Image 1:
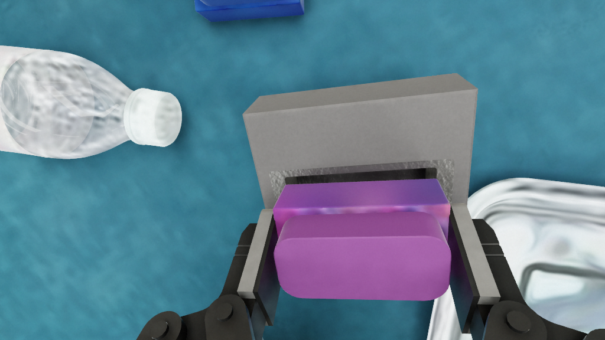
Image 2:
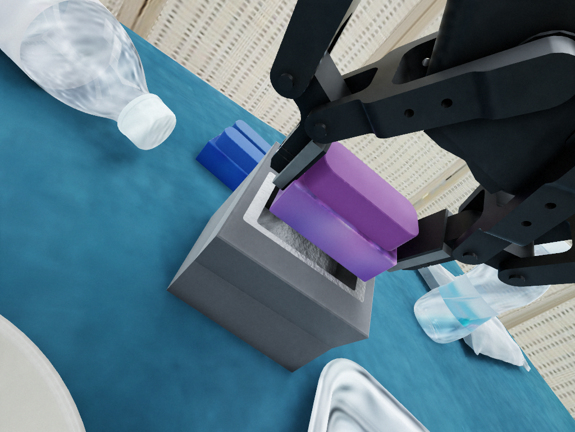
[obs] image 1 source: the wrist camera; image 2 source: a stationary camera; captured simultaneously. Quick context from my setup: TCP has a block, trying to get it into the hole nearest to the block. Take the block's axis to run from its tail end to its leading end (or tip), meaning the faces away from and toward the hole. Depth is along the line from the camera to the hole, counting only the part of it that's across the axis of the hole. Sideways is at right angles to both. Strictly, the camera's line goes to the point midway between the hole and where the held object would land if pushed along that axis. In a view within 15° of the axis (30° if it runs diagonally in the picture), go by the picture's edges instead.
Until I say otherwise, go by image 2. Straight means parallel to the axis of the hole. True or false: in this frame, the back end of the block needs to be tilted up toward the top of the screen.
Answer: False

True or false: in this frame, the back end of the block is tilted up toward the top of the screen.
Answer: True

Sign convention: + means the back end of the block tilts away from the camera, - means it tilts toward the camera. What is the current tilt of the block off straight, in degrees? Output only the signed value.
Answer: +4

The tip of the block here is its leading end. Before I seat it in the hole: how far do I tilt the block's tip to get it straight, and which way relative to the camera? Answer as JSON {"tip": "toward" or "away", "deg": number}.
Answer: {"tip": "away", "deg": 4}
